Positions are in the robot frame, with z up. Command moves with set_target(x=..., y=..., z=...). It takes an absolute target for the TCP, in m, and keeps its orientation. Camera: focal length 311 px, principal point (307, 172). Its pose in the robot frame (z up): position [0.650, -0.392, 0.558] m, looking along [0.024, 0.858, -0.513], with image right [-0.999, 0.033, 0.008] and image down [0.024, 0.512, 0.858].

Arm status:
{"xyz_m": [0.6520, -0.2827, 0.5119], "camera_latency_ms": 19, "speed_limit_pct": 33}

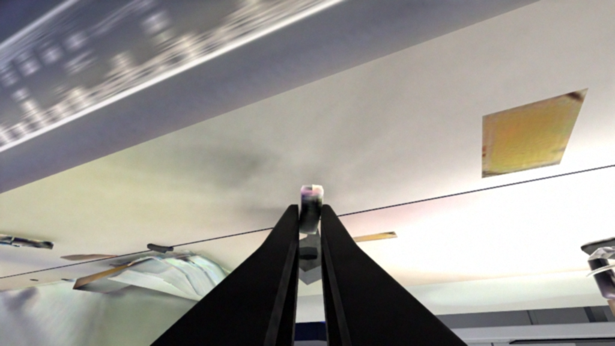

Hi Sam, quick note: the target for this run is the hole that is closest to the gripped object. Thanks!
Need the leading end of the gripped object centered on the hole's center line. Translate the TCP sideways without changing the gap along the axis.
set_target(x=0.6523, y=-0.2827, z=0.5189)
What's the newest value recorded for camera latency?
19 ms
